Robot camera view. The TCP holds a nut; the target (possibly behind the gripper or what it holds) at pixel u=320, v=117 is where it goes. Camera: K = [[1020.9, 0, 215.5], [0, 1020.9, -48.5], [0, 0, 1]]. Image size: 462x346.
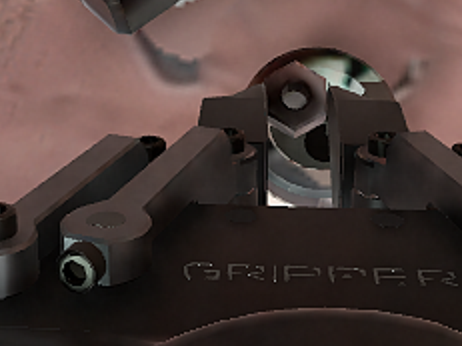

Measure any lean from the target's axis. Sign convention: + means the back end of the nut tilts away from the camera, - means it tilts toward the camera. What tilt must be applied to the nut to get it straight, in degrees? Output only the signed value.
+10.1
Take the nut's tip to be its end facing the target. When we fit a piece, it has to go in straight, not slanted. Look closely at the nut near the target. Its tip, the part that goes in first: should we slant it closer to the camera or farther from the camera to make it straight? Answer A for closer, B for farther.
A
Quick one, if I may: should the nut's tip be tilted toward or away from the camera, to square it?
Toward
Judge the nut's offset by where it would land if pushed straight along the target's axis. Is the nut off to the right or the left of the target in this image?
The left
